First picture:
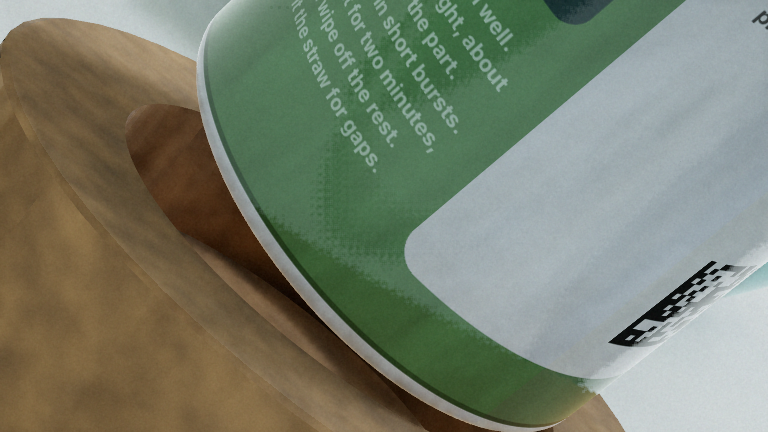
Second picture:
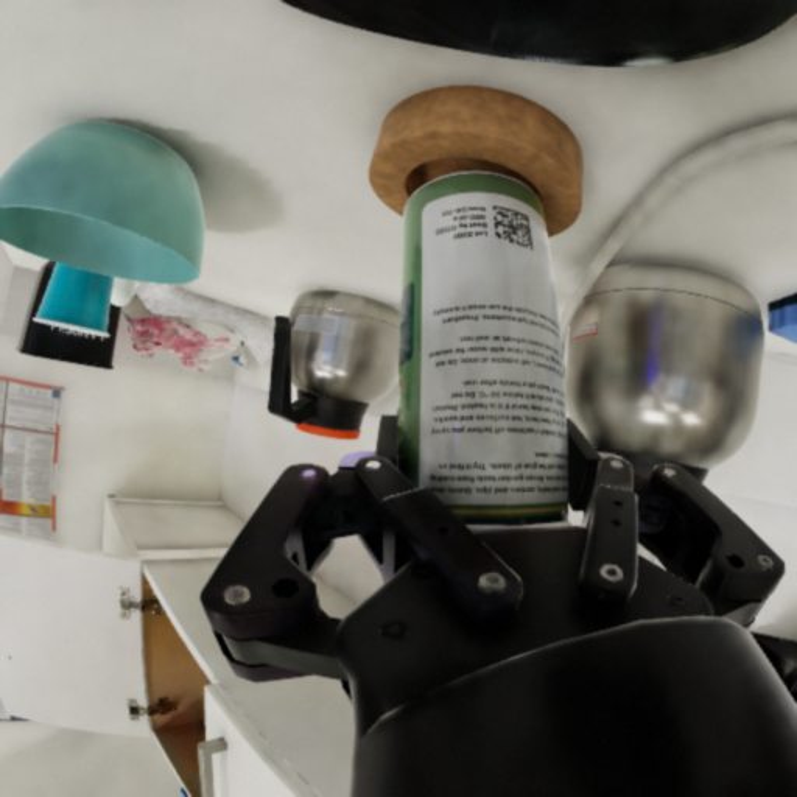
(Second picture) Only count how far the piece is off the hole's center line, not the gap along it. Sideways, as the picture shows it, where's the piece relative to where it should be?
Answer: Too far right
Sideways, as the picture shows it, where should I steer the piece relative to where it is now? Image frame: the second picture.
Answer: Further left
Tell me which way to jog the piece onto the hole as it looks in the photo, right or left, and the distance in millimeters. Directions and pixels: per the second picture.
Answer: Left, 1.1 millimeters
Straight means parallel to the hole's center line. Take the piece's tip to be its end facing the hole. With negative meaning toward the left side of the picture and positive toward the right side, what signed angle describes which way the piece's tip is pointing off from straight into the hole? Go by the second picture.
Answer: -10°
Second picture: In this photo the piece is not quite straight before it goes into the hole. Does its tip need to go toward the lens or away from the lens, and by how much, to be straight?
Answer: Toward the lens, 10°
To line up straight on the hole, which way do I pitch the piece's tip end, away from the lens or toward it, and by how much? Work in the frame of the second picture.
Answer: Toward the lens, 10°
